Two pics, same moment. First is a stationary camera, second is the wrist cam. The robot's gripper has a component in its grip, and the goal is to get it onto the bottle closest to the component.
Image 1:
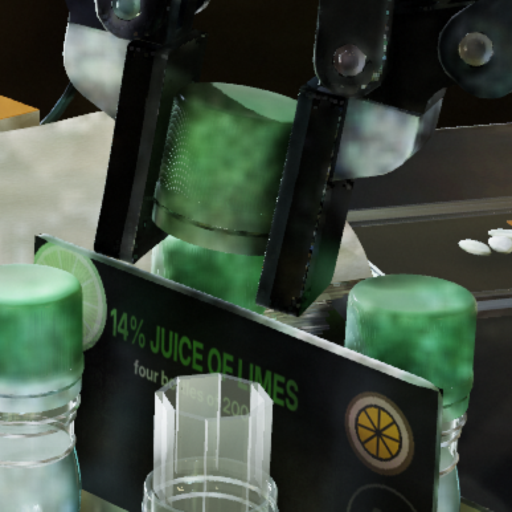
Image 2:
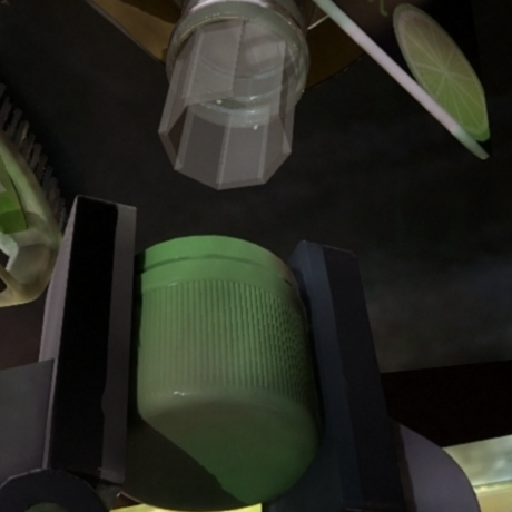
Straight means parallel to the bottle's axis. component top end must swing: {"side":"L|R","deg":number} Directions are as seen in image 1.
{"side":"L","deg":9}
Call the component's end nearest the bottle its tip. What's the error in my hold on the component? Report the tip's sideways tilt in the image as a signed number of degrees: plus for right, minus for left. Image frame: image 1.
-9°
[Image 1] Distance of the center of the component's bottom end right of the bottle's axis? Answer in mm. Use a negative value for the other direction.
0.6
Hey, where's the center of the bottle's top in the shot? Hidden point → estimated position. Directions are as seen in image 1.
[213, 396]
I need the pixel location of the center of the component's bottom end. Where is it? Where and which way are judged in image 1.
[222, 229]
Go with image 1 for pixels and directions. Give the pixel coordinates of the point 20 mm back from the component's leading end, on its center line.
[245, 117]
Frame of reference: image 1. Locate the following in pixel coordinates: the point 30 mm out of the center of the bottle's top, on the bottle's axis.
[219, 236]
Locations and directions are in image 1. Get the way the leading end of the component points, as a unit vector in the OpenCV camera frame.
[-0.16, 0.94, 0.31]
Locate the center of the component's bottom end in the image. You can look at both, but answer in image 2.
[202, 302]
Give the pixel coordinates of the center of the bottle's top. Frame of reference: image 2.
[224, 142]
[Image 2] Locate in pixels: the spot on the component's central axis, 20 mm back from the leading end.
[209, 439]
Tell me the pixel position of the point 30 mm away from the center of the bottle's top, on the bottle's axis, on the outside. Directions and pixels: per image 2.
[199, 293]
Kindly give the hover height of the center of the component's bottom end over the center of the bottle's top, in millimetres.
31.3 mm
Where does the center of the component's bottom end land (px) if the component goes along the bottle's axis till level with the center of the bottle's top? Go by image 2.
[228, 143]
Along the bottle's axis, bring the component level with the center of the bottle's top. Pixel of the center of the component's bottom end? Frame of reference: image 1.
[216, 397]
